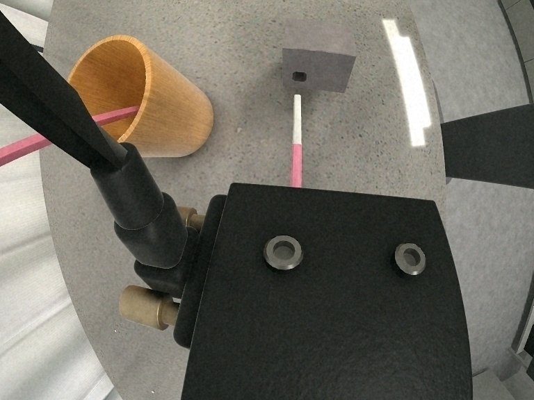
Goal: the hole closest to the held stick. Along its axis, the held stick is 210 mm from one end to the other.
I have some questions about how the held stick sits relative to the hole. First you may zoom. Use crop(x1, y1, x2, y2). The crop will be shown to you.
crop(250, 30, 350, 130)
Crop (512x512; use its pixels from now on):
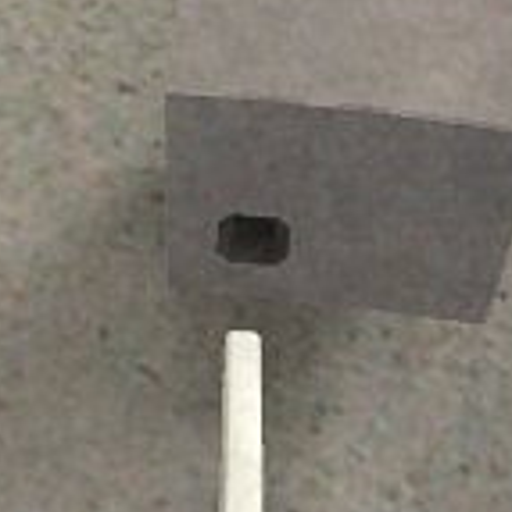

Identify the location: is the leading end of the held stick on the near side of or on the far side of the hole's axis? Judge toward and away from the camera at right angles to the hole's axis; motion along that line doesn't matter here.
near side

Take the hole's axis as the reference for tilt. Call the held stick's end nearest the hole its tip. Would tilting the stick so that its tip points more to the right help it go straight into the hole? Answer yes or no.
yes

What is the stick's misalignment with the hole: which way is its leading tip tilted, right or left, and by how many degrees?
Left, 4 degrees
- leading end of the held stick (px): x=242, y=337
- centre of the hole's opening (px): x=252, y=240
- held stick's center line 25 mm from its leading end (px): x=241, y=490
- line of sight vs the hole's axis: 47 deg
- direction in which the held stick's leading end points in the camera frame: [0.06, -0.97, 0.24]
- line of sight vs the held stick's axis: 52 deg
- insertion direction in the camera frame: [0.12, -0.96, 0.25]

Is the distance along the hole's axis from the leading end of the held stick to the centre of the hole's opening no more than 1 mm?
no
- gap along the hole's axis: 24 mm
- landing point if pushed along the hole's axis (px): x=252, y=215
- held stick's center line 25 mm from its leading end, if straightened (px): x=228, y=487
